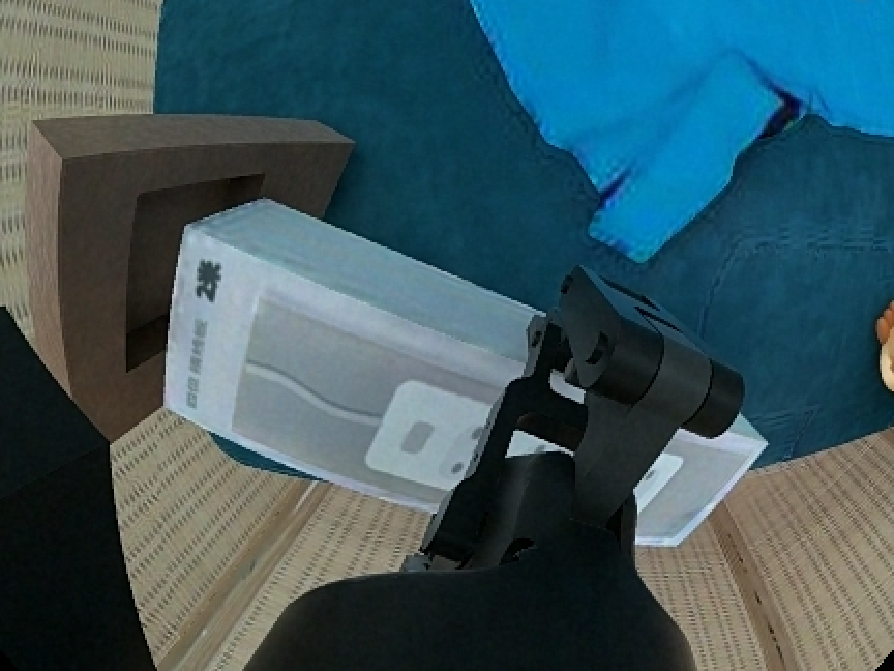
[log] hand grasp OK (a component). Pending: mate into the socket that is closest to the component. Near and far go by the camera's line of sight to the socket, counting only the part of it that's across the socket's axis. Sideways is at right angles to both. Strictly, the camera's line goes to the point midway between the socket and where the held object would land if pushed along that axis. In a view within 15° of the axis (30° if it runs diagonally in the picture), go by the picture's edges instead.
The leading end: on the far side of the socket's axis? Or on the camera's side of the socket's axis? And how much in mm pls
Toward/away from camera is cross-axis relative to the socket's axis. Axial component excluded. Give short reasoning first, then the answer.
Leading end at [209, 296], socket at [189, 271]
Gap along the axis ≈ 12.6 mm
Pushed straight in, it lands at [190, 279]
Its miss has a component of 5.8 px away from the camera
Scale that way ≈ 1.26 px/mm
Offset = 5.8 / 1.26 = 4.6 mm
So: 4.6 mm to the far side
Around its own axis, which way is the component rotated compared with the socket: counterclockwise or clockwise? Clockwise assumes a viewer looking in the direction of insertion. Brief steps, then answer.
Across its leading end, its midline runs from [198, 368] to [229, 207]
Matched to the socket, that would run from [202, 364] to [224, 209]
So it's rolled about 6° clockwise
So: clockwise
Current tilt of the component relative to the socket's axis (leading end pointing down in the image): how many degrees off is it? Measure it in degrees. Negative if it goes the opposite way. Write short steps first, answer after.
Leading end at [209, 296]
50 mm back along its center line: [316, 344]
If it were straight, that would be at [300, 367]
The difference has a component of 28.1 px up in the image
At about 2.52 px/mm, that's 28.1 / 2.52 = 11.2 mm
Its back end leans asin(11.2 / 50) = 13° that way, so its leading end points down in the image
So: 13
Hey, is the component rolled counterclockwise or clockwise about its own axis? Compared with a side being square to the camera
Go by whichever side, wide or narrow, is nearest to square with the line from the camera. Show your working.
Across its leading end, its midline runs from [198, 368] to [229, 207]
Square to the camera, that would run from [176, 382] to [248, 212]
So it's rolled about 32° counterclockwise
So: counterclockwise
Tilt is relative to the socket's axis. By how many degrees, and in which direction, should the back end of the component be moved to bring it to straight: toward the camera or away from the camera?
7°, toward the camera
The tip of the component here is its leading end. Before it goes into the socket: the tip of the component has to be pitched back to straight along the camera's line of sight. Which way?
Away from the lens
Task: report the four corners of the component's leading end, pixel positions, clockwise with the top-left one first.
[182, 223], [262, 196], [227, 338], [162, 407]
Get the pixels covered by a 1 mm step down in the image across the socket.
2.4
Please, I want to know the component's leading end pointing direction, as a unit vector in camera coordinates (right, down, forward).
[-0.91, -0.38, -0.14]
